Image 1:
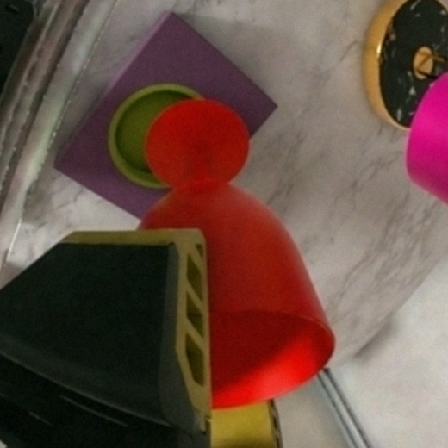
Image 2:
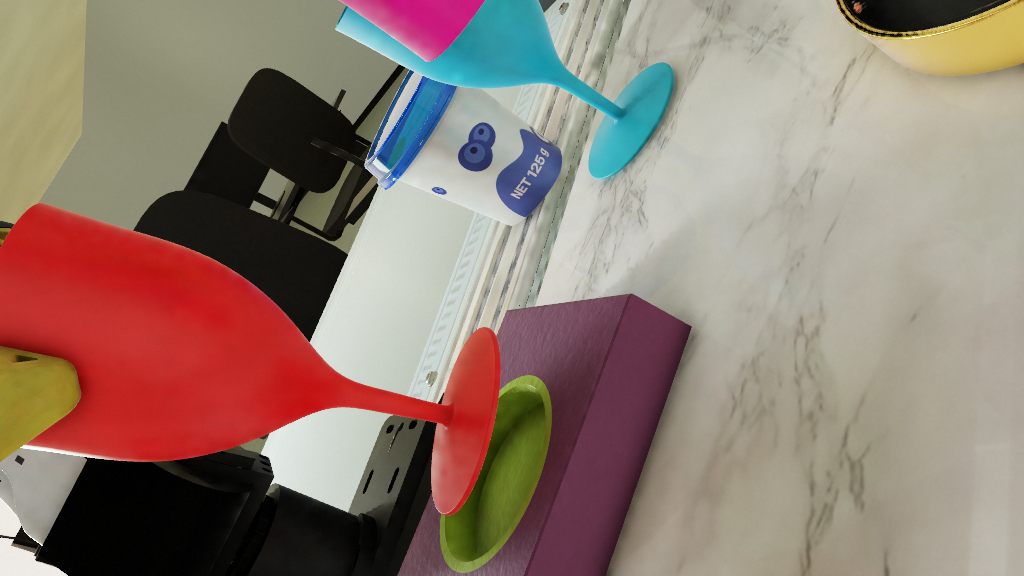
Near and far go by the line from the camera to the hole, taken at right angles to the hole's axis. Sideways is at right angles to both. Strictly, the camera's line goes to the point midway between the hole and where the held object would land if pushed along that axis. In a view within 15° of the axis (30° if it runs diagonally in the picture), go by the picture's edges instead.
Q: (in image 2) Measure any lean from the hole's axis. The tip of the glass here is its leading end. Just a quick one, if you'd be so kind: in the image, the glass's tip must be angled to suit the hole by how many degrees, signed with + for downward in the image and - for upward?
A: +11.2°
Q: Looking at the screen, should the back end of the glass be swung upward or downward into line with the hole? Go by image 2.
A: upward
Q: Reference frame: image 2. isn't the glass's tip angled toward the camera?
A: yes
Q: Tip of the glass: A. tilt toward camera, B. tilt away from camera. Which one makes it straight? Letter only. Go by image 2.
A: B
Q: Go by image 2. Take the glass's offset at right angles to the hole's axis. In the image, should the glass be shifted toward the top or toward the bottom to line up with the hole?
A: Toward the bottom
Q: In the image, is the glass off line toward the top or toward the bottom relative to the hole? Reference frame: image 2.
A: Toward the top
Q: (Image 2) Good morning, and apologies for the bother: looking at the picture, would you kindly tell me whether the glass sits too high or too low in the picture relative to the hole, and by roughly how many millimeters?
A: Too high, by 14.3 mm
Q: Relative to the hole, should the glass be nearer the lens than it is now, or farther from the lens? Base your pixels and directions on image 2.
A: Farther
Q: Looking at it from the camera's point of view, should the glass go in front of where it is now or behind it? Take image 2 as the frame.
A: behind
